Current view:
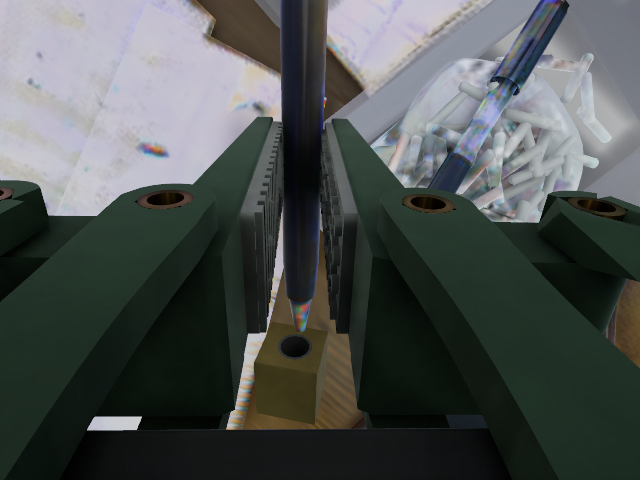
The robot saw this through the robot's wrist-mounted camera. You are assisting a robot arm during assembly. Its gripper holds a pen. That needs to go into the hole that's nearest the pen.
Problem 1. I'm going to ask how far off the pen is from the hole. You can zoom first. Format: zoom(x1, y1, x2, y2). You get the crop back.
zoom(200, 240, 370, 410)
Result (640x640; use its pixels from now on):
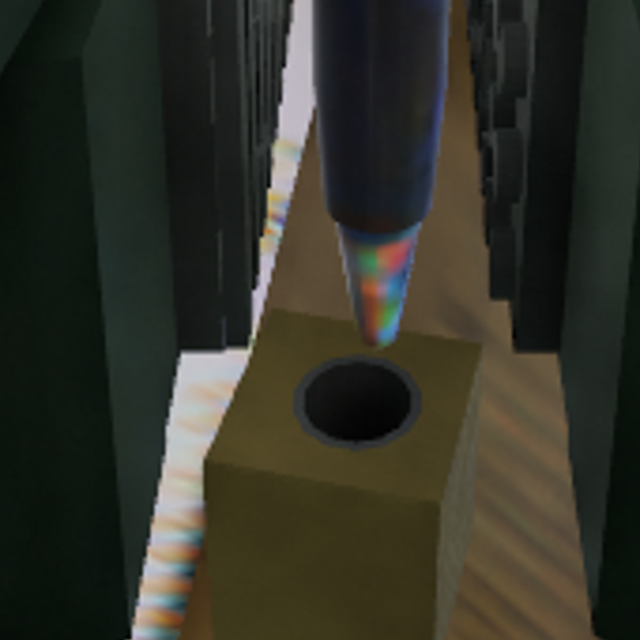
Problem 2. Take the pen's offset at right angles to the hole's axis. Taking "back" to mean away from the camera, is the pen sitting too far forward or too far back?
too far forward
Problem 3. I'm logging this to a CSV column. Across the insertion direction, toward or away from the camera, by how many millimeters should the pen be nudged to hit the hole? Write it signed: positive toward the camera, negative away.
-4
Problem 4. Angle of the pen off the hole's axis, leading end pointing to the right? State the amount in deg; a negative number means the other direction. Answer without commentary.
0
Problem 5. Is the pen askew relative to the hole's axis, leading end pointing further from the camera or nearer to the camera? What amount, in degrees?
Nearer, 1°
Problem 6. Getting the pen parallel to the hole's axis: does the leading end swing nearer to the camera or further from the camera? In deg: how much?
Further, 1°
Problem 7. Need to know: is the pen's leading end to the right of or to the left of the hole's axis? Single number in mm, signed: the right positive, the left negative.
+2
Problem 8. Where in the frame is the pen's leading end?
(376, 347)
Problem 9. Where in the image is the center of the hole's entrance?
(357, 400)
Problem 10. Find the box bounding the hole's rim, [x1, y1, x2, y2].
[303, 362, 411, 442]
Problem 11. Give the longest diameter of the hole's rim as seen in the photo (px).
108 px
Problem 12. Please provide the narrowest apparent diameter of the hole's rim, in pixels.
79 px
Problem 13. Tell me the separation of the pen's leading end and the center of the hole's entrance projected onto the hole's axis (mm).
11 mm
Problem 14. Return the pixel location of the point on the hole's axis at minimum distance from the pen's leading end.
(357, 321)
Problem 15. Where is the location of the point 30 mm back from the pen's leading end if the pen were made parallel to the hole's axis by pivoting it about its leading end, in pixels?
(380, 100)
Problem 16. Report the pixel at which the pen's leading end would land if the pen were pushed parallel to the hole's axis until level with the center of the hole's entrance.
(375, 427)
